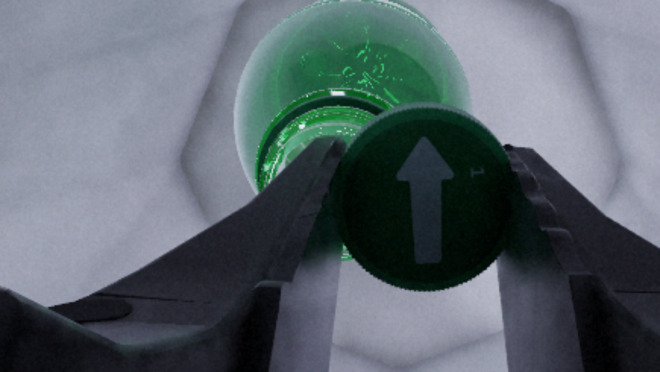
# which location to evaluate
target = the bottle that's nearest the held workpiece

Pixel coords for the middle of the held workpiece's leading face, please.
(424, 189)

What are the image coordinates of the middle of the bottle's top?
(335, 195)

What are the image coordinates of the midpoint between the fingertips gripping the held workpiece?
(426, 132)

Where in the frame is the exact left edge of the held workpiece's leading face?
(336, 183)

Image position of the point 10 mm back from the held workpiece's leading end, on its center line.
(425, 199)

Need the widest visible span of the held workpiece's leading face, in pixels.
176 px

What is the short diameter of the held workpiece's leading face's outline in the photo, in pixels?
173 px

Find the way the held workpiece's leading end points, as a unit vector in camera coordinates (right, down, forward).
[-0.03, -0.11, 0.99]

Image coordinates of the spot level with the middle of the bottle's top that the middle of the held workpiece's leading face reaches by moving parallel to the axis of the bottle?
(423, 183)

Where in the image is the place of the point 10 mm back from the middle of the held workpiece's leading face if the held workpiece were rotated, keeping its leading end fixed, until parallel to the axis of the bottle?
(426, 206)

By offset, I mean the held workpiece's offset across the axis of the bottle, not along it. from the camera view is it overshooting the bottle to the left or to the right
to the right

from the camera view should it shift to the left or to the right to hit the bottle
to the left

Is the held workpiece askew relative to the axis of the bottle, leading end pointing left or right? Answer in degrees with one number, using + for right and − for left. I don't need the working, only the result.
1

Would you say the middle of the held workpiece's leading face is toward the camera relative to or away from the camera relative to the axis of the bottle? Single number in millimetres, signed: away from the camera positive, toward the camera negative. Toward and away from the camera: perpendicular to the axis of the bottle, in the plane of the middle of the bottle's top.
-3

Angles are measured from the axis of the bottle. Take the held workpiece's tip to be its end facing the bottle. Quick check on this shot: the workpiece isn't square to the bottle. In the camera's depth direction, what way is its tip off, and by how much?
Away from the camera, 6°

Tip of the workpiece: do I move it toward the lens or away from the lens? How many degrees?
Toward the lens, 6°

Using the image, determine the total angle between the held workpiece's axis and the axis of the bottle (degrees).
6°
